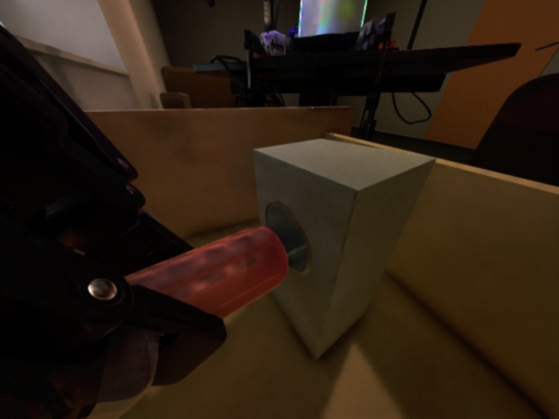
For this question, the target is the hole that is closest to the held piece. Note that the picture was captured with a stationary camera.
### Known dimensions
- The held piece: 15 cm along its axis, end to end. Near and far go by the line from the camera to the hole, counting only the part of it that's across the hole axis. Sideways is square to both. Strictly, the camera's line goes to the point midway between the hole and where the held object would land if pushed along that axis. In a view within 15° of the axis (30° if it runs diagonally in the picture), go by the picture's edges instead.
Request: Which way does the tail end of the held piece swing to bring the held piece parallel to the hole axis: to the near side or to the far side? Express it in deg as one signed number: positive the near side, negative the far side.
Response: +1

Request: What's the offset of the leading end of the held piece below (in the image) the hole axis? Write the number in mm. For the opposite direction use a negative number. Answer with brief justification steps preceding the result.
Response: Leading end at (279, 247), hole at (284, 238)
Gap along the axis ≈ 3.4 mm
Pushed straight in, it lands at (285, 245)
Its miss has a component of 5.8 px toward the bottom of the picture
Scale that way ≈ 2.07 px/mm
Offset = 5.8 / 2.07 = 2.8 mm
Answer: +2.8

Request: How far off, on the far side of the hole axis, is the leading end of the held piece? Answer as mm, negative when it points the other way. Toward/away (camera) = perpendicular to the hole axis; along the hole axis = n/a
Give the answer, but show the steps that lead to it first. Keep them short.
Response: Leading end at (279, 247), hole at (284, 238)
Gap along the axis ≈ 3.4 mm
Pushed straight in, it lands at (285, 245)
Its miss has a component of 2.3 px to the far side
Scale that way ≈ 0.84 px/mm
Offset = 2.3 / 0.84 = 2.7 mm
Answer: +2.7

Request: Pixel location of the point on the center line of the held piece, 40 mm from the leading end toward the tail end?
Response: (191, 291)

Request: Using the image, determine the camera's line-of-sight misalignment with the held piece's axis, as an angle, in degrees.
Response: 70 degrees

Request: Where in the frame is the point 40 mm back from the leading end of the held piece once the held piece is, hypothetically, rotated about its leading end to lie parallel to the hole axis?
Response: (190, 291)
